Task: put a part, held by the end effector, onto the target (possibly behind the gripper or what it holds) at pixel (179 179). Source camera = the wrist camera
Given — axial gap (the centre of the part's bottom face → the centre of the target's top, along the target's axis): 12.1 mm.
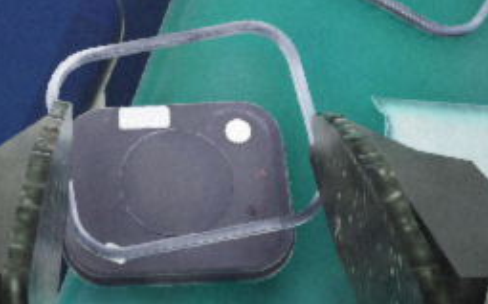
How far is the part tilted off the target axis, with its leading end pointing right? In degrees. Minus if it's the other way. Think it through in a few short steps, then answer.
Leading end at x=185, y=137
10 mm back along its center line: x=189, y=118
If it were straight, that would be at x=188, y=111
The difference has a component of 1.4 px right
At about 6.47 px/mm, that's 1.4 / 6.47 = 0.2 mm
Its top leans asin(0.2 / 10) = 1° that way, so its leading end points left
Answer: -1

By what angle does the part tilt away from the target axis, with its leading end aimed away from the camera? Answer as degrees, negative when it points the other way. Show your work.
If it were straight, the part would be seen about 24° from end-on
It's seen about 18° from end-on
Its top leans 24 - 18 = 6° closer to the camera, so its leading end points farther from the camera
Answer: 6

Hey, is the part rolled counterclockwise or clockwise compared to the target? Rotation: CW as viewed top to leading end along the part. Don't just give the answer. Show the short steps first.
Across its leading end, its midline runs from x=57, y=161 to x=312, y=113
Matched to the target, that would run from x=55, y=138 to x=316, y=135
So it's rolled about 11° counterclockwise
Answer: counterclockwise

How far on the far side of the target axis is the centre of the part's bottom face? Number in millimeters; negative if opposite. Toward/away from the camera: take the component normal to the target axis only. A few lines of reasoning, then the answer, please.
Leading end at x=185, y=137, target at x=179, y=179
Gap along the axis ≈ 12.1 mm
Pushed straight on, it lands at x=182, y=164
Its miss has a component of 15.8 px farther from the camera
Scale that way ≈ 5.16 px/mm
Offset = 15.8 / 5.16 = 3.1 mm
Answer: 3.1
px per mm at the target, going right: 5.6
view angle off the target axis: 21 degrees
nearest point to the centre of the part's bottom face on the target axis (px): x=182, y=153
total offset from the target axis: 3.1 mm
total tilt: 7 degrees
